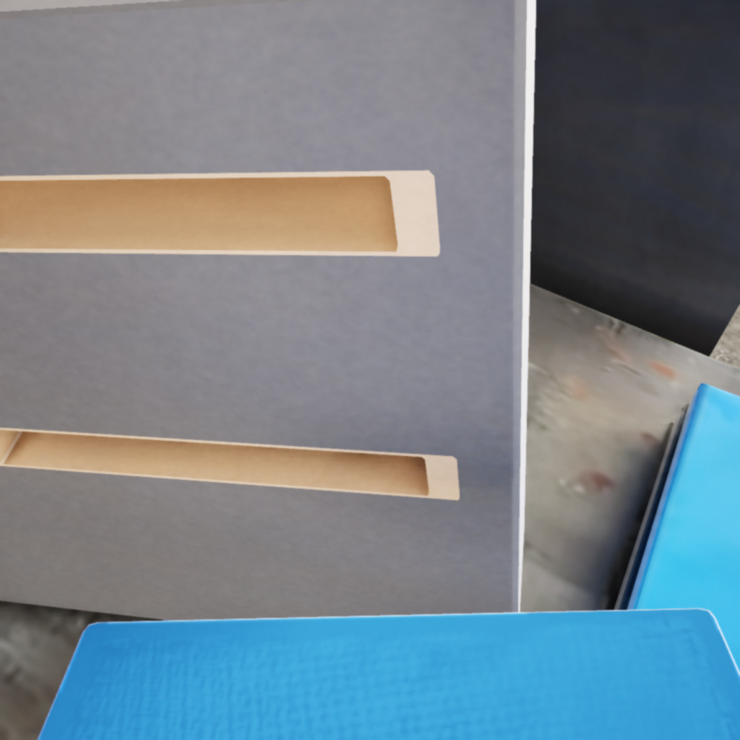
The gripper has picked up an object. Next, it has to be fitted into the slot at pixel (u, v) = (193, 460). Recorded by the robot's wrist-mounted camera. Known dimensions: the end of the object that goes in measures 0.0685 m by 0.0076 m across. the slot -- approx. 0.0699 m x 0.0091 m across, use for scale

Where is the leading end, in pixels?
[398, 629]
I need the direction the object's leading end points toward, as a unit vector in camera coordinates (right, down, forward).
[0.03, -0.56, 0.83]
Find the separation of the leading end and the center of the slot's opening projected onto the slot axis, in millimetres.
25.8
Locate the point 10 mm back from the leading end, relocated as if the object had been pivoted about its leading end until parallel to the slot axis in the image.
[384, 721]
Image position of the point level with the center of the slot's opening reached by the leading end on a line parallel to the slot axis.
[427, 447]
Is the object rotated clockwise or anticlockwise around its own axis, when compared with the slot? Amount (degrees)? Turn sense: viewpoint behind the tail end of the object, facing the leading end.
3° clockwise
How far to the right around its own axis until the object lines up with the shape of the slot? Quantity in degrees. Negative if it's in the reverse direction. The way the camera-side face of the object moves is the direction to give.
-3
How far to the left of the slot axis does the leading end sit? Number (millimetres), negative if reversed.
-31.0
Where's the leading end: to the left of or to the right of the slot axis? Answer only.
Right
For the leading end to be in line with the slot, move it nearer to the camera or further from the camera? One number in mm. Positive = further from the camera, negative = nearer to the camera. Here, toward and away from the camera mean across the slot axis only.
18.7
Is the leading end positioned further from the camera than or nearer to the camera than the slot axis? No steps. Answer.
Nearer
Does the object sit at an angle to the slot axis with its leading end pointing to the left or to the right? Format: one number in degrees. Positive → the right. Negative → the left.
-5
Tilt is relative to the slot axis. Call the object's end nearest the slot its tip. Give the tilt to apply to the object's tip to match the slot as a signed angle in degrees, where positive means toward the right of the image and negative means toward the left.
+5°
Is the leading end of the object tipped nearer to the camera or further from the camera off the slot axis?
Further
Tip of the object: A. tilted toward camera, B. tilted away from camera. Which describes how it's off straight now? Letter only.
B
